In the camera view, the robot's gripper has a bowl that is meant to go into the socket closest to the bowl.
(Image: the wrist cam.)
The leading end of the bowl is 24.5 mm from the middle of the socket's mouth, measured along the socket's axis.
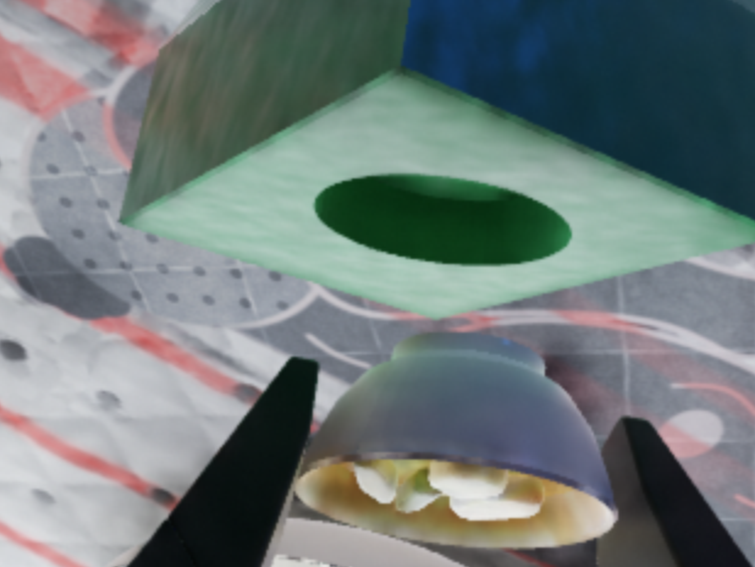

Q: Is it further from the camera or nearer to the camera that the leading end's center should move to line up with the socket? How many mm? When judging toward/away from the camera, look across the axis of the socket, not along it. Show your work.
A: Leading end at [468, 361], socket at [442, 224]
Gap along the axis ≈ 24.5 mm
Pushed straight in, it lands at [487, 197]
Its miss has a component of 32.3 px nearer to the camera
Scale that way ≈ 2.27 px/mm
Offset = 32.3 / 2.27 = 14.2 mm
Final answer: 14.2 mm further
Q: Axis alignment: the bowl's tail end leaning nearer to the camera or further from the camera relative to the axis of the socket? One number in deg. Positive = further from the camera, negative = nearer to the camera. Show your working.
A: If it were straight, the bowl would be seen about 77° from end-on
It's seen about 69° from end-on
Its tail end leans 77 - 69 = 8° nearer to the camera, so its leading end points further from the camera
Final answer: -8
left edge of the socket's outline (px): [313, 209]
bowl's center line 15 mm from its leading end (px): [457, 468]
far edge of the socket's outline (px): [439, 263]
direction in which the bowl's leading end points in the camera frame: [0.10, -0.86, 0.50]
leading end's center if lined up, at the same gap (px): [423, 377]
